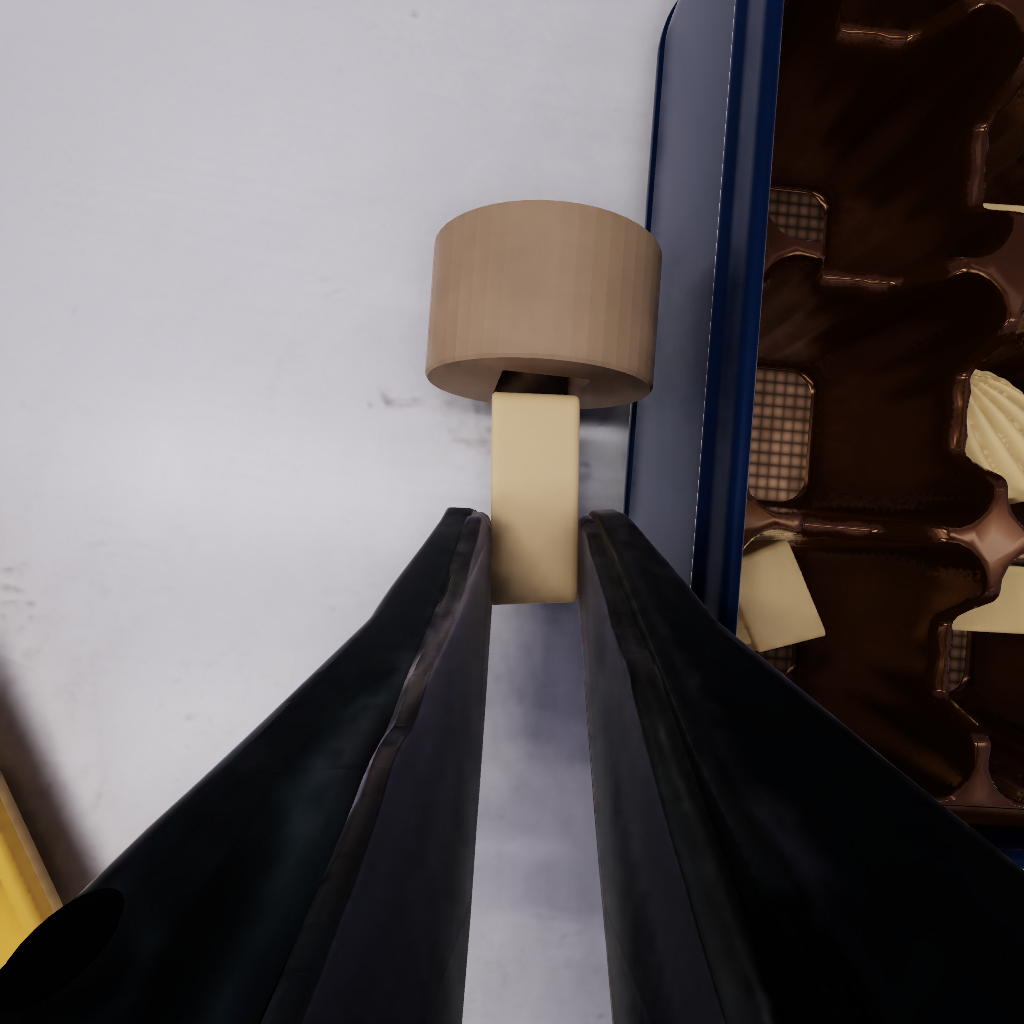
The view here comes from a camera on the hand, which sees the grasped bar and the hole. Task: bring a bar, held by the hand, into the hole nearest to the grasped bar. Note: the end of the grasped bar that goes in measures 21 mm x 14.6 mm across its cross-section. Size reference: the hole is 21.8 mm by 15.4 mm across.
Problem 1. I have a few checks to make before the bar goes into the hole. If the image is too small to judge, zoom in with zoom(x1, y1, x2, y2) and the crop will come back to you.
zoom(380, 310, 760, 690)
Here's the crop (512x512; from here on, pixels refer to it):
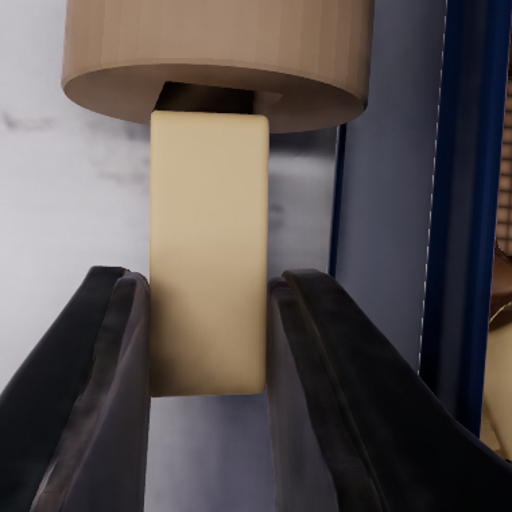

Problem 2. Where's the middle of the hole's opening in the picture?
(212, 105)

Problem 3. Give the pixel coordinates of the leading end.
(211, 121)

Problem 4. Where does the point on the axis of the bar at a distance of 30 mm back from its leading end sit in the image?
(210, 344)

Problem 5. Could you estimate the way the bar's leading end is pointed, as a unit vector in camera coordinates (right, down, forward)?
[0.00, -1.00, -0.03]

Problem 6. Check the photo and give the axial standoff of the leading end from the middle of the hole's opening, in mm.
3.0 mm

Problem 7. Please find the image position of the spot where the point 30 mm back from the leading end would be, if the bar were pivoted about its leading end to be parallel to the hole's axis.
(195, 344)

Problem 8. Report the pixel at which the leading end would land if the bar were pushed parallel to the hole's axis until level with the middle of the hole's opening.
(213, 98)

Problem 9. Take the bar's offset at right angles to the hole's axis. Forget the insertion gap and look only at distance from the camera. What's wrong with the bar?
Too close to the camera.

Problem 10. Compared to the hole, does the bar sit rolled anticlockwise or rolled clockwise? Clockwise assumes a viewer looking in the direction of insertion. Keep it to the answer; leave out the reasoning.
Anticlockwise

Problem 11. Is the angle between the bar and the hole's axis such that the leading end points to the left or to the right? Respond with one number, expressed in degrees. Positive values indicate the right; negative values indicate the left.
-4

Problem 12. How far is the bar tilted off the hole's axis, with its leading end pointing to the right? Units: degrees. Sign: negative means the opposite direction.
-4

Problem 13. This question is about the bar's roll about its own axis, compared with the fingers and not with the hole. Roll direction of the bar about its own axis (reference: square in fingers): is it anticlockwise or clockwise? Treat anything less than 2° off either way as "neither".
Anticlockwise

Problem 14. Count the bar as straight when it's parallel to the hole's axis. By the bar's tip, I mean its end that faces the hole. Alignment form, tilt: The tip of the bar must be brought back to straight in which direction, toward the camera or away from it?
The tip must be brought back 2° away from the camera.

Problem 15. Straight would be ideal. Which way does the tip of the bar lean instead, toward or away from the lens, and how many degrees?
Toward the lens, 2°
